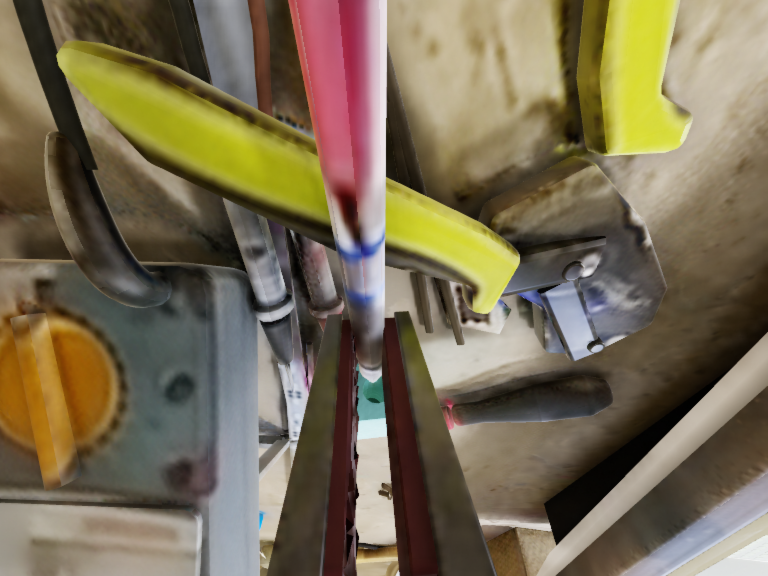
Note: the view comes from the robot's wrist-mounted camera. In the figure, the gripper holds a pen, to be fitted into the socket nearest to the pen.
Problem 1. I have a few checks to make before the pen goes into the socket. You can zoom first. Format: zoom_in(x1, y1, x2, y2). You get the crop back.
zoom_in(330, 320, 430, 420)
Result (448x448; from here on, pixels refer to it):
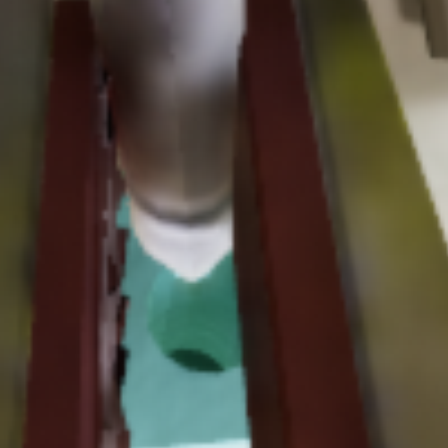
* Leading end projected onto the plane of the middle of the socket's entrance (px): (187, 291)

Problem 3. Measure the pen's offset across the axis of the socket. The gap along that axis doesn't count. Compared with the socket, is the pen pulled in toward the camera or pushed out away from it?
Pushed out

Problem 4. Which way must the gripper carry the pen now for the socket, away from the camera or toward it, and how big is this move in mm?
Toward the camera, 1 mm.
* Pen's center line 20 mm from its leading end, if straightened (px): (213, 171)
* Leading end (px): (192, 269)

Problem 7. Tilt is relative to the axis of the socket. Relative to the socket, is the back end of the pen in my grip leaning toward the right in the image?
No
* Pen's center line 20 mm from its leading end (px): (183, 161)

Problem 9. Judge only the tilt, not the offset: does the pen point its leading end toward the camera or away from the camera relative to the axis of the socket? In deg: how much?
0.4° toward

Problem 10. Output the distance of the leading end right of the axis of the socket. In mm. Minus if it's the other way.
-2

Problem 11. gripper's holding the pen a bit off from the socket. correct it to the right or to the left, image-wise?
to the right
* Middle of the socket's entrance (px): (209, 310)
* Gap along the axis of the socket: 6 mm
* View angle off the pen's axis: 18.2°
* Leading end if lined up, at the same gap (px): (215, 288)
